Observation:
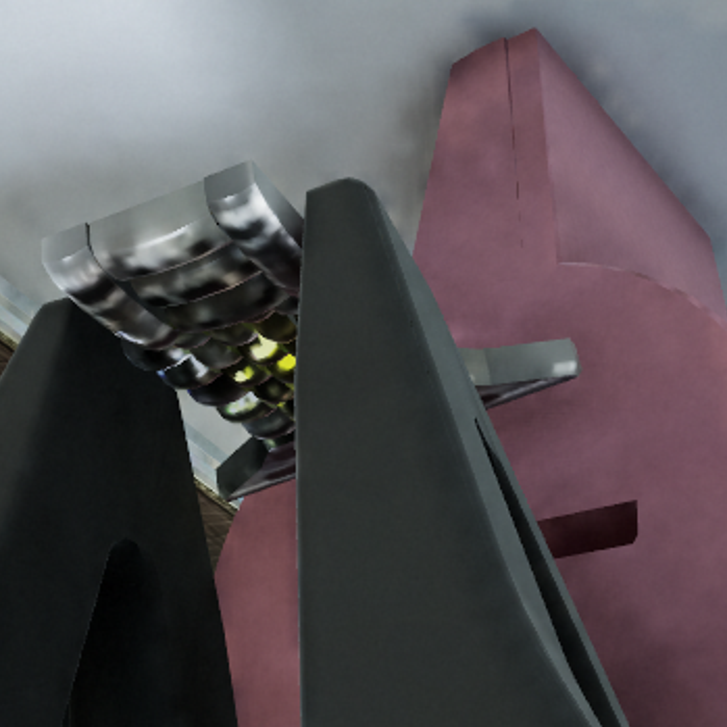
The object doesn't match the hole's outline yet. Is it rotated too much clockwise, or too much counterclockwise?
It's rotated too much counterclockwise.
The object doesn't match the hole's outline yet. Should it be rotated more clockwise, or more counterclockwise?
It should be rotated more clockwise.
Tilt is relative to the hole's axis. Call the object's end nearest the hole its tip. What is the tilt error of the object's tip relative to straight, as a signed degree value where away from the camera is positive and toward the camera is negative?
+17.2°
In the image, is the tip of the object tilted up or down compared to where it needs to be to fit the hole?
up
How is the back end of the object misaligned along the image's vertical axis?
Tilted down
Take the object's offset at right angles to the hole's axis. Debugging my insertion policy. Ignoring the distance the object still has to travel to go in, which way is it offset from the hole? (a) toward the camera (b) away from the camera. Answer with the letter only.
b
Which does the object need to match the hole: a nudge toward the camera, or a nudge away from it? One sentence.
It needs a nudge toward the camera.
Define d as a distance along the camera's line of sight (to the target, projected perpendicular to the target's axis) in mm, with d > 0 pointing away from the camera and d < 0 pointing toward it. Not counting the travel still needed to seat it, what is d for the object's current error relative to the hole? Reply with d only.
2.7
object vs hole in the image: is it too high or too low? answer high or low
high
